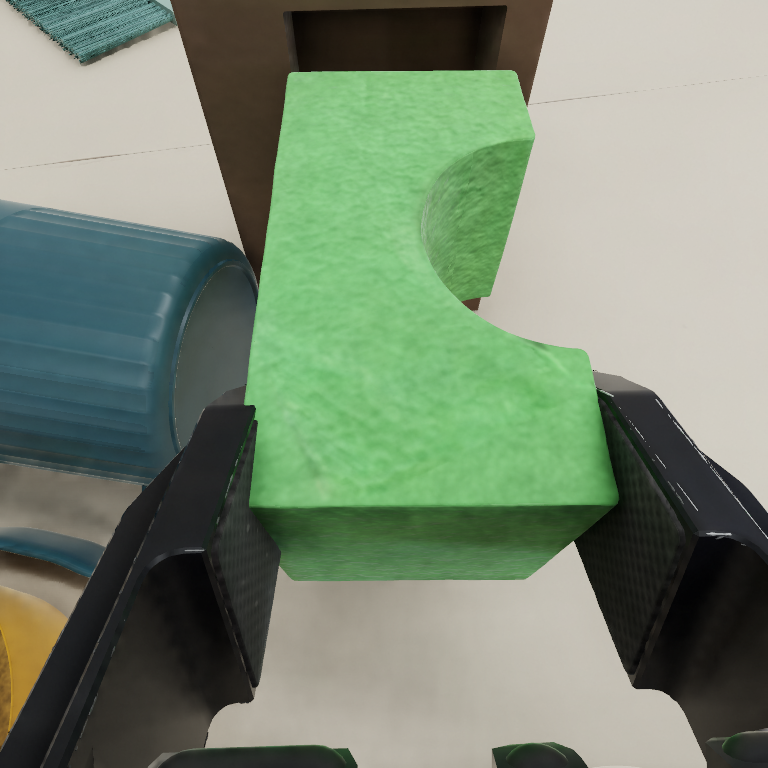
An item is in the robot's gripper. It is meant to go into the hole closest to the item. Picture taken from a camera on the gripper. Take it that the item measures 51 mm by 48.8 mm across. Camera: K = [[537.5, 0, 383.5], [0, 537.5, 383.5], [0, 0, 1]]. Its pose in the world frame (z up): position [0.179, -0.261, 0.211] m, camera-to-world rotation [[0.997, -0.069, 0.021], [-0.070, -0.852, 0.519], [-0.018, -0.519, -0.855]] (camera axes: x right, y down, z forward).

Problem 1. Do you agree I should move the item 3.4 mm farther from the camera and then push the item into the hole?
Not yet. That move goes the wrong way. Tilt the item's tail end 3° right, pivoting on its leading end. Move the item 3.4 mm closer to the camera. Then push it straight in.
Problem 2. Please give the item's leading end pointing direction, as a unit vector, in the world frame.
[0.06, 1.00, 0.00]
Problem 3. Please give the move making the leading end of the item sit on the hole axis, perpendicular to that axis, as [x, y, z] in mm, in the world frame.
[0.0, 0.0, 3.4]
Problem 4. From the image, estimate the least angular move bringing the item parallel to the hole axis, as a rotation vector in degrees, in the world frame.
[0, 0, 3]
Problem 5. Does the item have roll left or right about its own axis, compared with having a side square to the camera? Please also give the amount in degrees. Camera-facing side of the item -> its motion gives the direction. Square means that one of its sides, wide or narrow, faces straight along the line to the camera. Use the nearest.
Right, 4°
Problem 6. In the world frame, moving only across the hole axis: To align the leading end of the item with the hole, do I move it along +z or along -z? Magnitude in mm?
+z, 3.4 mm
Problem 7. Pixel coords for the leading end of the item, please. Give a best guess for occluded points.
[399, 165]
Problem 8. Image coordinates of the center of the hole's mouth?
[393, 111]
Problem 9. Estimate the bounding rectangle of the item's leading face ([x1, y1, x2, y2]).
[288, 69, 516, 237]
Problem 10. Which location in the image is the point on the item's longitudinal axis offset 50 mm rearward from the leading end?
[406, 318]
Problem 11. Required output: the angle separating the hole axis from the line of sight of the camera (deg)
32°
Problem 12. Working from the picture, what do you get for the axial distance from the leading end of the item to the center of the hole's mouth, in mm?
18.3 mm
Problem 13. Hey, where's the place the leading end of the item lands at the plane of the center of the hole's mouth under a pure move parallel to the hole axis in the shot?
[393, 123]
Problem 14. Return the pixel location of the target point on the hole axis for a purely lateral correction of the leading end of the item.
[399, 153]
